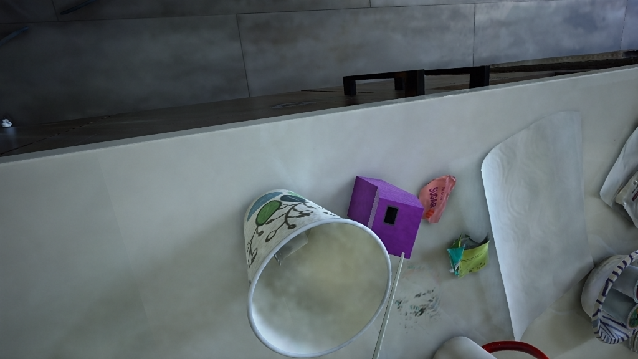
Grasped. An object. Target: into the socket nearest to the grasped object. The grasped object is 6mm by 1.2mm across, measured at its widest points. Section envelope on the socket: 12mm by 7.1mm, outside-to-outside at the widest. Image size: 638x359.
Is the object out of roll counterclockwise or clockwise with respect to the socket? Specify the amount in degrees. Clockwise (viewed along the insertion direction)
Unclear from this view: probably between 15 degrees clockwise and 14 degrees counterclockwise. A closer look or another angle would help.
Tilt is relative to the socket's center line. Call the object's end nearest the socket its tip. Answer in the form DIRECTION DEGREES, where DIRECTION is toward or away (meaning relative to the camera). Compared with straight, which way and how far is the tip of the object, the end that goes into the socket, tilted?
away 5
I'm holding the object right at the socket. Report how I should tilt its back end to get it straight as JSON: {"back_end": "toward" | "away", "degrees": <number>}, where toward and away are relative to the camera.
{"back_end": "away", "degrees": 5}
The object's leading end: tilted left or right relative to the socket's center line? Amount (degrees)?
10 degrees right
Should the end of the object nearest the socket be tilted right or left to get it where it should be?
left
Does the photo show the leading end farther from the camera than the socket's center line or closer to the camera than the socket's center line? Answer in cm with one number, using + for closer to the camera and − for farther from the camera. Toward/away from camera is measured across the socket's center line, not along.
0.16
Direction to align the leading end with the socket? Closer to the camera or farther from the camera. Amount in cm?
0.16 cm farther
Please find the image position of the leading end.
(402, 257)
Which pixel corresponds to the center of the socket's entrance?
(390, 215)
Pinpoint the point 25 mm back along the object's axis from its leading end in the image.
(396, 278)
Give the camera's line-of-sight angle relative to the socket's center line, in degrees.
16
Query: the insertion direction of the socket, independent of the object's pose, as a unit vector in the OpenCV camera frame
[0.14, -0.17, 0.98]
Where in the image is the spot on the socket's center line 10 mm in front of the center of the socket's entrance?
(391, 219)
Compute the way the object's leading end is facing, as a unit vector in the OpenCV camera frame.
[0.33, -0.14, 0.93]
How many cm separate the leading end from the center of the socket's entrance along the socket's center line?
Can't tell exactly at this size: probably 5.80 to 8.30 cm. A closer look would help.
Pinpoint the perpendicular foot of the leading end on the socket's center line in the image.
(402, 260)
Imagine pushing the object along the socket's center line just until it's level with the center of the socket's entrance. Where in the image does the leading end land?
(390, 213)
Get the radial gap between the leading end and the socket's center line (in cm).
0.16
